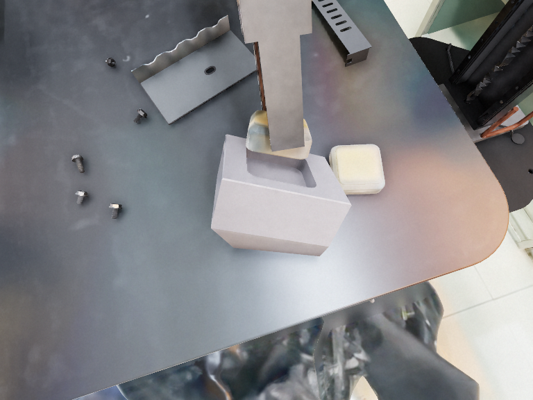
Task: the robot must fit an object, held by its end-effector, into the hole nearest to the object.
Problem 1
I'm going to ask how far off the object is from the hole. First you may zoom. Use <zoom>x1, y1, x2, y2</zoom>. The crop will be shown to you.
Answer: <zoom>240, 110, 360, 230</zoom>
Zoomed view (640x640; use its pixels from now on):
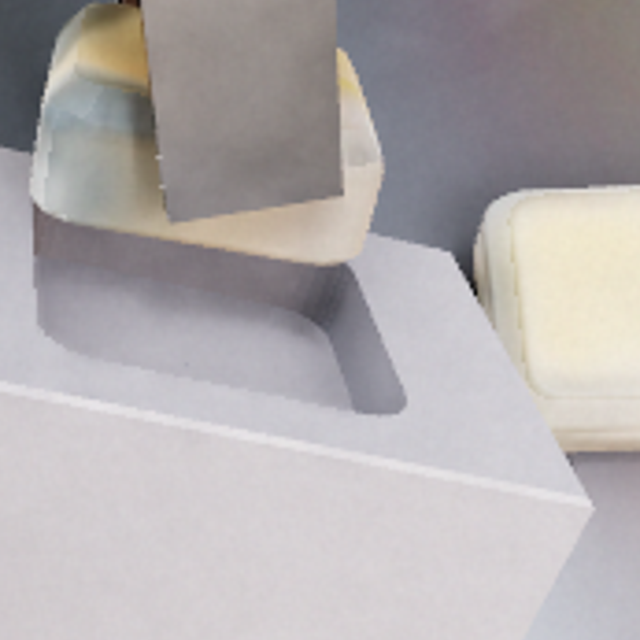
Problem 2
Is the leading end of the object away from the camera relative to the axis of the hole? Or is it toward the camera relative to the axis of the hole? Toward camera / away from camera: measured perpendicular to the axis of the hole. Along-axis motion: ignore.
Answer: Away
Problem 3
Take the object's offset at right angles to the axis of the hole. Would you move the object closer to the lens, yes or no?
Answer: Yes
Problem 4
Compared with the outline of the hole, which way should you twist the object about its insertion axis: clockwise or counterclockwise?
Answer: Twist it counterclockwise.
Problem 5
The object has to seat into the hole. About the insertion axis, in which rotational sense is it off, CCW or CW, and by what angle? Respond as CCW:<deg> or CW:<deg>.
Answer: CW:6
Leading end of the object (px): (194, 182)
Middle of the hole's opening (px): (210, 293)
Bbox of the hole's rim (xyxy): [29, 179, 420, 425]
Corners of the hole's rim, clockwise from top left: (29, 179), (345, 252), (420, 425), (38, 347)
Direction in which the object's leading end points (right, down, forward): [-0.17, 0.82, 0.54]
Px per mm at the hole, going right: 10.4
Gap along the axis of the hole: 3.0 mm
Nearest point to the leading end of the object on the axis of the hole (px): (220, 266)
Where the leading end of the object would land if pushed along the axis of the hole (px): (186, 207)
